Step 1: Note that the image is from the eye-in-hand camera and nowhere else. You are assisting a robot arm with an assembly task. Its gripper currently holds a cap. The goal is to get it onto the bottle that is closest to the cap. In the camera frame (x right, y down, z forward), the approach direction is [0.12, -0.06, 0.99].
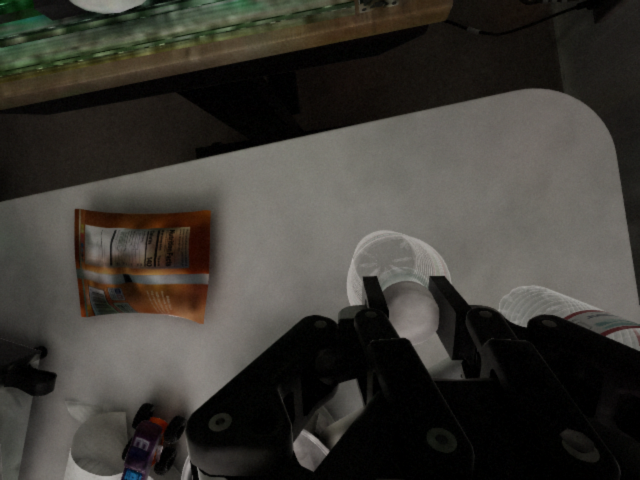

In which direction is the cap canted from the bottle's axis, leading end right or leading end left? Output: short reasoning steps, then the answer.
Leading end at [405, 307]
10 mm back along its center line: [409, 319]
If it were straight, that would be at [407, 313]
The difference has a component of 2.0 px right
At about 2.33 px/mm, that's 2.0 / 2.33 = 0.9 mm
Its rear end leans asin(0.9 / 10) = 5° that way, so its leading end points left
So: left

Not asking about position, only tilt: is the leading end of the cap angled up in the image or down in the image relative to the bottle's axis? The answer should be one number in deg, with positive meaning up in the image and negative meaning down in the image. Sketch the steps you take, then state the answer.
Leading end at [405, 307]
10 mm back along its center line: [409, 319]
If it were straight, that would be at [407, 313]
The difference has a component of 5.5 px down in the image
At about 2.24 px/mm, that's 5.5 / 2.24 = 2.5 mm
Its rear end leans asin(2.5 / 10) = 14° that way, so its leading end points up in the image
So: 14

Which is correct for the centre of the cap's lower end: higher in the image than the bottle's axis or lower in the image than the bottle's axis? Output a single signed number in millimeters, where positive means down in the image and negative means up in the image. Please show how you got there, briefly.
Leading end at [405, 307], bottle at [404, 300]
Gap along the axis ≈ 12.7 mm
Pushed straight on, it lands at [401, 301]
Its miss has a component of 1.4 px down in the image
Scale that way ≈ 1.95 px/mm
Offset = 1.4 / 1.95 = 0.7 mm
So: 0.7

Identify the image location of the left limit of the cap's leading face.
[375, 308]

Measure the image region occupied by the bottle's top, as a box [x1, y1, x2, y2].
[376, 272, 432, 326]

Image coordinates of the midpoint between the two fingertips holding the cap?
[401, 293]

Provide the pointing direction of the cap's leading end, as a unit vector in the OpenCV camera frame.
[0.04, -0.30, 0.95]
